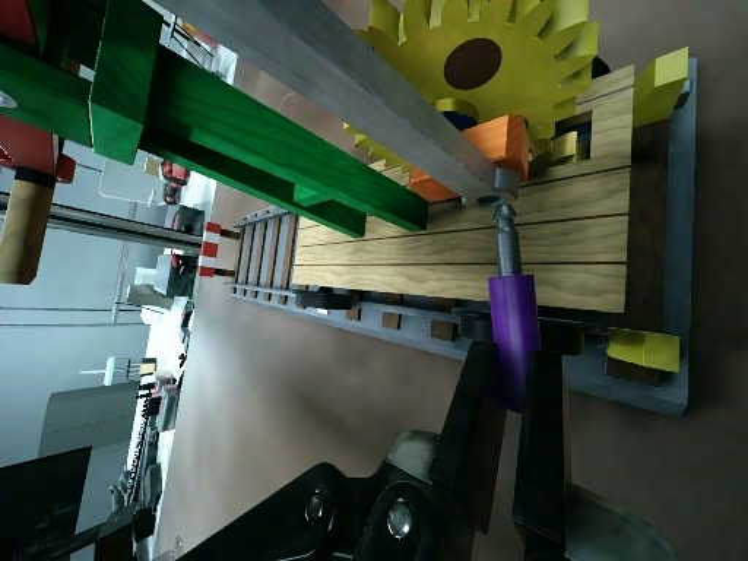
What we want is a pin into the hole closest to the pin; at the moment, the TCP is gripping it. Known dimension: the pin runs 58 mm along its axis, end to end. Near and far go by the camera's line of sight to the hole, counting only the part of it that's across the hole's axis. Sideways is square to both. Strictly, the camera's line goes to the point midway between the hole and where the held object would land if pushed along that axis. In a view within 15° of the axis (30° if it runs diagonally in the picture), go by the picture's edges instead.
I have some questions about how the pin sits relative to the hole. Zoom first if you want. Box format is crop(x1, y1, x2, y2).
crop(420, 190, 580, 350)
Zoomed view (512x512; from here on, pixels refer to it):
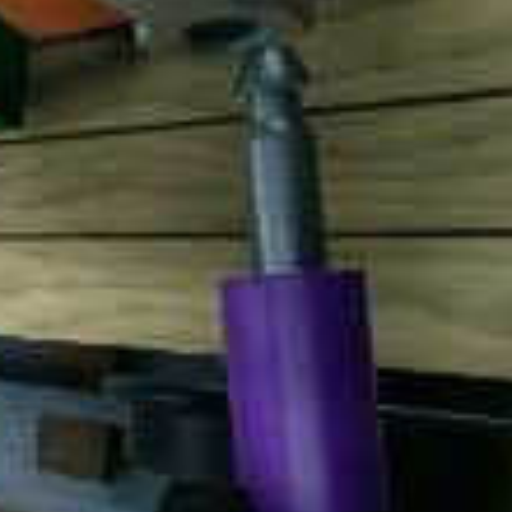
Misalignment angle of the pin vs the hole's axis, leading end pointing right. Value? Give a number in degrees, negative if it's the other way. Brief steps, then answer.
Leading end at [268, 52]
30 mm back along its center line: [300, 384]
If it were straight, that would be at [245, 388]
The difference has a component of 58.3 px right
At about 12.85 px/mm, that's 58.3 / 12.85 = 4.5 mm
Its rear end leans asin(4.5 / 30) = 9° that way, so its leading end points left
So: -9
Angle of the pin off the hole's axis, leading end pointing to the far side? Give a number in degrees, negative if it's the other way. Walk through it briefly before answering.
If it were straight, the pin would be seen about 69° from end-on
It's seen about 79° from end-on
Its rear end leans 79 - 69 = 10° to the far side, so its leading end points to the near side
So: -10
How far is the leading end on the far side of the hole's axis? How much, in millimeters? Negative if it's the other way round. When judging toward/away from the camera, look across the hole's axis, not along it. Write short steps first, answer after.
Leading end at [268, 52], hole at [220, 37]
Gap along the axis ≈ 2.1 mm
Pushed straight in, it lands at [270, 29]
Its miss has a component of 4.0 px to the near side
Scale that way ≈ 4.29 px/mm
Offset = 4.0 / 4.29 = 0.9 mm
So: -0.9
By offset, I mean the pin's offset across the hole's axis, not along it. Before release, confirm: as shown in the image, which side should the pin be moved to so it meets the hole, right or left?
Left
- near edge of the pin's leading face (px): [270, 46]
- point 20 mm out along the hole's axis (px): [205, 250]
